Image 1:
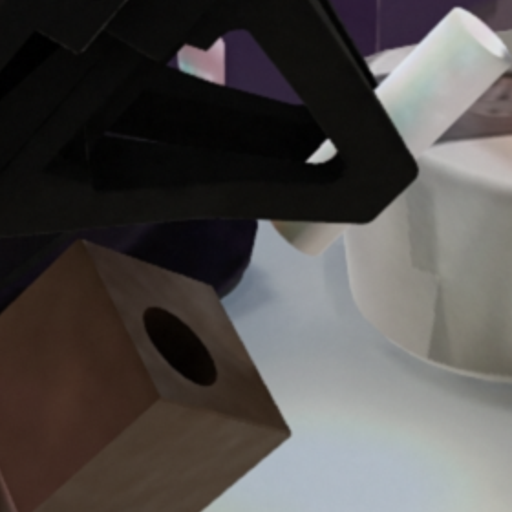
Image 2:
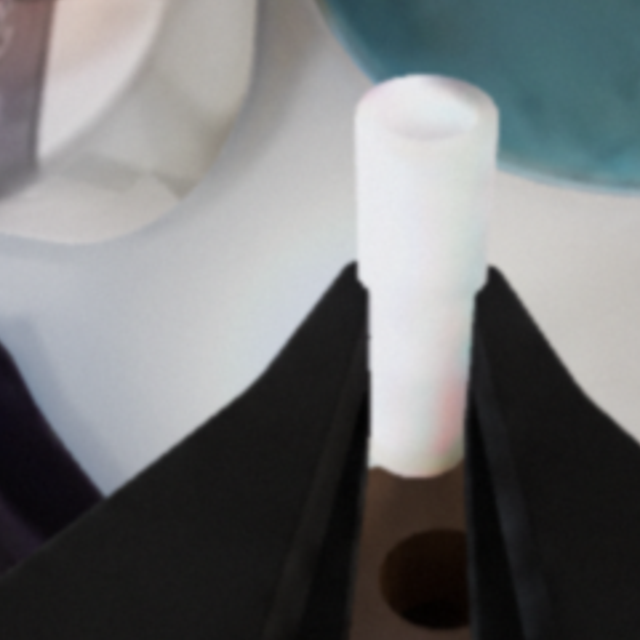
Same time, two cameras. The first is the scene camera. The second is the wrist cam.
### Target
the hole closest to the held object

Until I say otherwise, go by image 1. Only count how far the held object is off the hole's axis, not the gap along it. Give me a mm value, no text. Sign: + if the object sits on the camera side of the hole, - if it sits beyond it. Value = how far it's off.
-3
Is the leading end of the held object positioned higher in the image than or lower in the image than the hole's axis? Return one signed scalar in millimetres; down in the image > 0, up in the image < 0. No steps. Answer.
-2
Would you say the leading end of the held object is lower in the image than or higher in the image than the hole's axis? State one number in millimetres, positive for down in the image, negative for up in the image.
-2
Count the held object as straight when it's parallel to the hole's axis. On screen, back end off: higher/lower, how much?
Higher, 3°
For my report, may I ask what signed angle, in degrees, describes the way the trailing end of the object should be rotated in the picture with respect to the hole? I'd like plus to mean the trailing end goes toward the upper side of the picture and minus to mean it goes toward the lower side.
-3°
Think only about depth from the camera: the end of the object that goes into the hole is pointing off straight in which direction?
Away from the camera
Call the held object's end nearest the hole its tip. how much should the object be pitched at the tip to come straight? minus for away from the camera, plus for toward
+4°
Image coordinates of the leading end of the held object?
[293, 229]
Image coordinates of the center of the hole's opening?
[180, 346]
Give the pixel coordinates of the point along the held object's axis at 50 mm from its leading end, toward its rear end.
[483, 35]
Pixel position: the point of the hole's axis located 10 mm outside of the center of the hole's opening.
[216, 313]
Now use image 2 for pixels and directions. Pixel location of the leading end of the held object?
[417, 436]
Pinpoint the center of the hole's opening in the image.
[443, 577]
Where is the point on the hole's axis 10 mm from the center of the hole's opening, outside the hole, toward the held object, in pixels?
[444, 538]
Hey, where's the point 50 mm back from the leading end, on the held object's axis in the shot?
[427, 110]
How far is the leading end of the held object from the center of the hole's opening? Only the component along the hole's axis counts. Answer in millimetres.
31 mm
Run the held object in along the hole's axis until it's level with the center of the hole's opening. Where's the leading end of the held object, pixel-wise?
[418, 575]
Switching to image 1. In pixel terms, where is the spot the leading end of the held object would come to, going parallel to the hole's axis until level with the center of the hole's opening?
[177, 333]
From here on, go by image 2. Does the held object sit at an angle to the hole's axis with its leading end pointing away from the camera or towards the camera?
Away
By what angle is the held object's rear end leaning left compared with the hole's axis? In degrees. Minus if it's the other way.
-2
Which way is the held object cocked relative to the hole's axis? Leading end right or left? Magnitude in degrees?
Left, 2°
